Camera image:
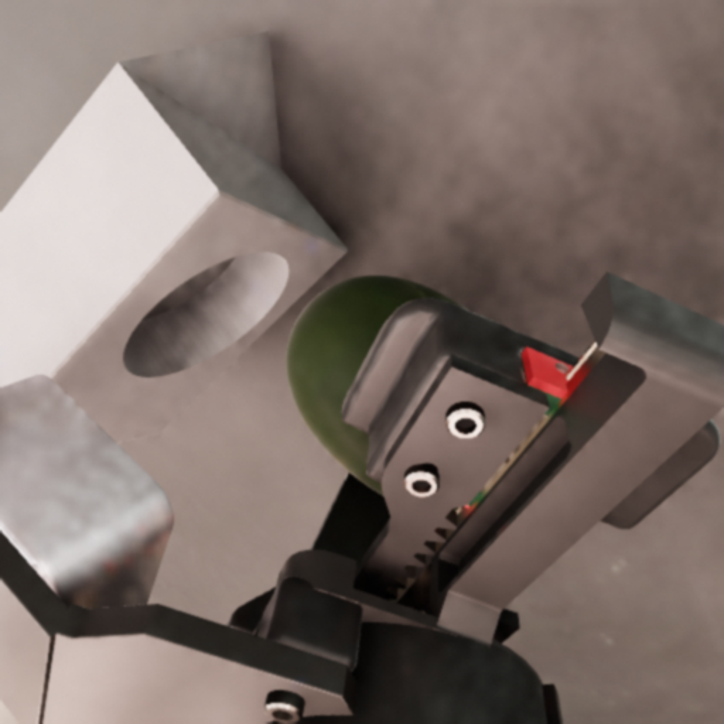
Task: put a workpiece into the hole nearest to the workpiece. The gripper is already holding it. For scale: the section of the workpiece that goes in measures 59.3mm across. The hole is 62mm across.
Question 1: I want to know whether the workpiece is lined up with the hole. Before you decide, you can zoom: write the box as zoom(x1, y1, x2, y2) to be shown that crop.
zoom(0, 40, 440, 480)
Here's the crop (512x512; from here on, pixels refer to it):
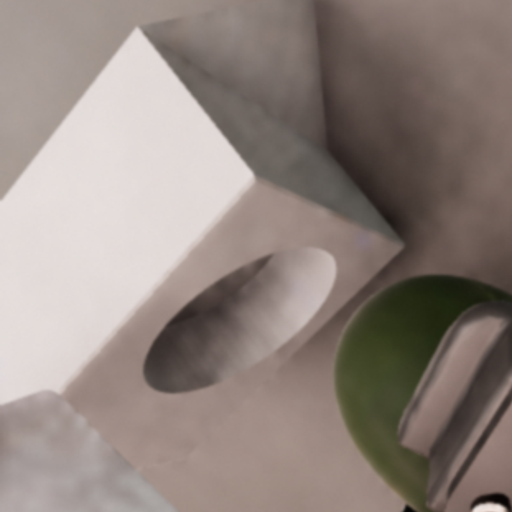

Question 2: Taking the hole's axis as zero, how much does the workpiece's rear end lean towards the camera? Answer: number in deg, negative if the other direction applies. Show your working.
Leading end at (358, 314)
20 mm back along its center line: (410, 357)
If it were straight, that would be at (399, 367)
The difference has a component of 0.3 px away from the camera
At about 0.82 px/mm, that's 0.3 / 0.82 = 0.4 mm
Its rear end leans asin(0.4 / 20) = 1° that way, so its leading end points towards the camera
Answer: -1

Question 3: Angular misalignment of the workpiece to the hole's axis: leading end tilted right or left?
Left

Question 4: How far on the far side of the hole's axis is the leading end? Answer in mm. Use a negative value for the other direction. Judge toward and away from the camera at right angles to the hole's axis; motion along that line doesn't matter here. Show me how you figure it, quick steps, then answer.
Leading end at (358, 314), hole at (246, 324)
Gap along the axis ≈ 15.8 mm
Pushed straight in, it lands at (326, 274)
Its miss has a component of 7.0 px away from the camera
Scale that way ≈ 1.38 px/mm
Offset = 7.0 / 1.38 = 5.1 mm
Answer: 5.1

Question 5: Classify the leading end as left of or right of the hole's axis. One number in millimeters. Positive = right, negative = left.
27.2
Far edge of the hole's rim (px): (275, 350)
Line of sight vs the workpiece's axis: 74°
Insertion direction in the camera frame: [-0.61, -0.77, 0.19]
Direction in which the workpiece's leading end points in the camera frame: [-0.77, -0.62, 0.15]
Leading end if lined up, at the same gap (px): (278, 366)
